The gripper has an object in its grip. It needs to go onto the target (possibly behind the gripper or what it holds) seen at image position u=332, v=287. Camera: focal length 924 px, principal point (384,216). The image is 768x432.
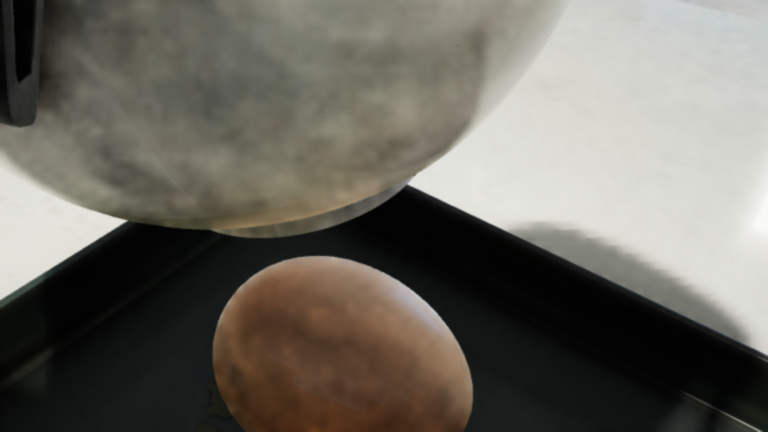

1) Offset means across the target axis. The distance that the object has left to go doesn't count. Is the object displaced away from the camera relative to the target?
Yes

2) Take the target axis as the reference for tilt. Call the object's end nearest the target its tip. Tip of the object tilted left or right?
Right

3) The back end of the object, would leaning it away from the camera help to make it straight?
No

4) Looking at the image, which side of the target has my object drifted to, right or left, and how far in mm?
Left, 6.4 mm

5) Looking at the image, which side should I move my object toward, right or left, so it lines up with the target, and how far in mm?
Right, 6.4 mm

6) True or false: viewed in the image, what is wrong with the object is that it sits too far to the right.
False
